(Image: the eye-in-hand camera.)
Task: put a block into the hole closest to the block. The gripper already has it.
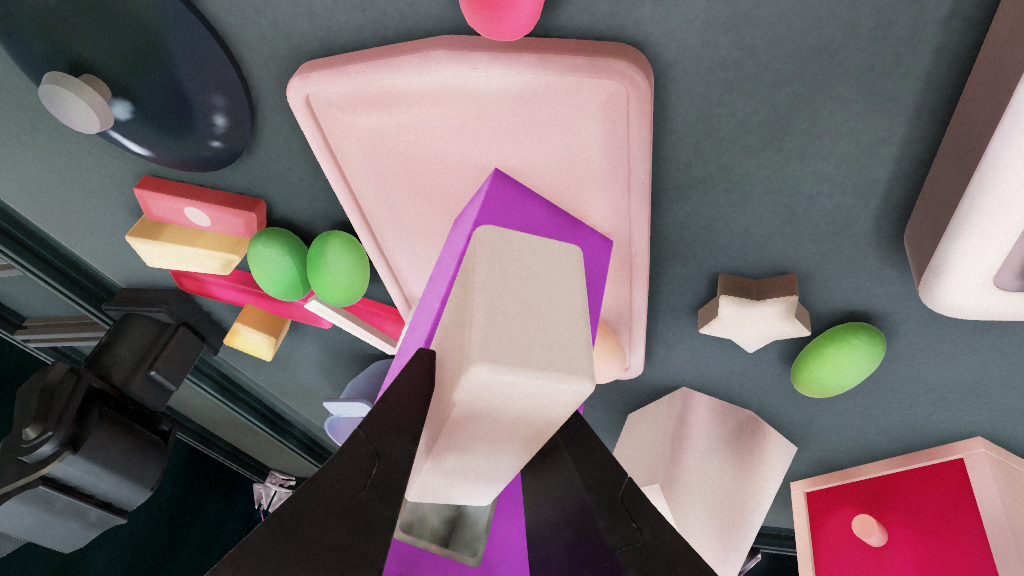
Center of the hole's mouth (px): (456, 485)
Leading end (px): (450, 444)
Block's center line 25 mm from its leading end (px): (473, 406)
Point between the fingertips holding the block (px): (489, 371)
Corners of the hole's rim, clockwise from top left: (437, 415), (506, 447), (476, 562), (397, 530)
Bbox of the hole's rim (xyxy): [397, 415, 506, 562]
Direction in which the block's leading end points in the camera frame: [-0.31, 0.58, 0.75]
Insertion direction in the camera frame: [-0.49, 0.44, 0.76]
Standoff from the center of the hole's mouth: 19 mm
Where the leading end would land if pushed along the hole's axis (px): (425, 458)
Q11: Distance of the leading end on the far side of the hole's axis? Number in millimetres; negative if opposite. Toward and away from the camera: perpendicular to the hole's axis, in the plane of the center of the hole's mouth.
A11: -6
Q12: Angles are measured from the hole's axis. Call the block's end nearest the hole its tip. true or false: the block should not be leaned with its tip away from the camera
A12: true
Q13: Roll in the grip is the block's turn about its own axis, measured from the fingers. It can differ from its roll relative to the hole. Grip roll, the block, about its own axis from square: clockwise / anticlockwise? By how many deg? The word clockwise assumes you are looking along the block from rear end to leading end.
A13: 3.8 degrees anticlockwise
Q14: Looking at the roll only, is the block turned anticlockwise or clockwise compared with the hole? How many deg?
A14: 13.5 degrees anticlockwise
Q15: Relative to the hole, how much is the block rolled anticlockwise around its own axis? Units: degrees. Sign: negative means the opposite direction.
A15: 13.5
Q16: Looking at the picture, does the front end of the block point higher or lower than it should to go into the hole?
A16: lower
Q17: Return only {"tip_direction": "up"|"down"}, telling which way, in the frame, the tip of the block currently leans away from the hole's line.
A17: {"tip_direction": "down"}
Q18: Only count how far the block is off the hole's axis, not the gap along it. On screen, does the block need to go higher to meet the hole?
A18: No
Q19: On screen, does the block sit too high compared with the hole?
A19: Yes
